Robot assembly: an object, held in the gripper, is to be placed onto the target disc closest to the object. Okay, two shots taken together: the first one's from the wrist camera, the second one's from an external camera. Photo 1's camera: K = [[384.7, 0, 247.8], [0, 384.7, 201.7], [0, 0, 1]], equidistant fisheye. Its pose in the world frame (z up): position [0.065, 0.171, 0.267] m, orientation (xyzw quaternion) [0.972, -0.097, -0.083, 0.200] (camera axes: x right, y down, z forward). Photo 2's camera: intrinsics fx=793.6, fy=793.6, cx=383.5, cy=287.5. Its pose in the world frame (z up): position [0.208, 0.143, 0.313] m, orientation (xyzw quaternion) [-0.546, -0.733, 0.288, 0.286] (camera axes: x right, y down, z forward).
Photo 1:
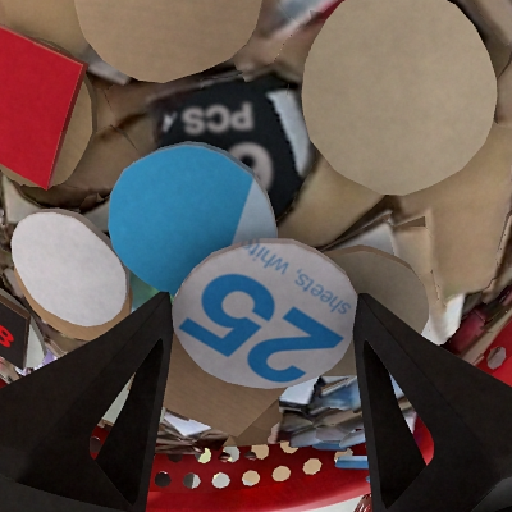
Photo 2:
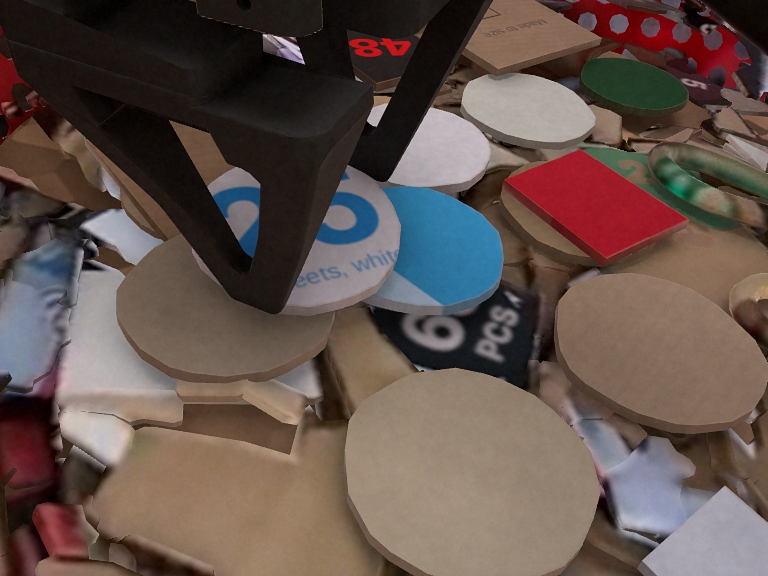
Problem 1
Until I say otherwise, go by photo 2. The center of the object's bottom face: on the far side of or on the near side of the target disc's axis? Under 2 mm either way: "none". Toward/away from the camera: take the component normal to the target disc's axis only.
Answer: Far side
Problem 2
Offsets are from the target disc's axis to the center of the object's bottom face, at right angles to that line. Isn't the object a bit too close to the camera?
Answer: No
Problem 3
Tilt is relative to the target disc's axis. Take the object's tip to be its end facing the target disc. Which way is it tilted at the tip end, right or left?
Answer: left
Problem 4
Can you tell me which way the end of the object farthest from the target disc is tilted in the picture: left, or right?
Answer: Right
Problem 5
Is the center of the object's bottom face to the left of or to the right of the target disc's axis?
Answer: Right
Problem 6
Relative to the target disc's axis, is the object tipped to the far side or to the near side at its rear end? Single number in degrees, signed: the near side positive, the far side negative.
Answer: 7
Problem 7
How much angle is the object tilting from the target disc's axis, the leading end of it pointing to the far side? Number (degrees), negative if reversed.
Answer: 7
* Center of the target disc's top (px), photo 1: [348, 324]
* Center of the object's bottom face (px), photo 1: [265, 318]
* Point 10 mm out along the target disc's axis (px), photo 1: [350, 344]
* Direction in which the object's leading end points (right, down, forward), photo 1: [0.03, -0.32, 0.95]
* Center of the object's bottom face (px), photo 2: [299, 232]
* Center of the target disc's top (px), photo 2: [229, 294]
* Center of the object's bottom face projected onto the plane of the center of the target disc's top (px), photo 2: [298, 243]
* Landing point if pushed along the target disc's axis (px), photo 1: [266, 310]
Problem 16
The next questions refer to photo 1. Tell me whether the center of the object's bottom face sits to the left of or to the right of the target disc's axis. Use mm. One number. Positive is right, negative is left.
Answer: -27
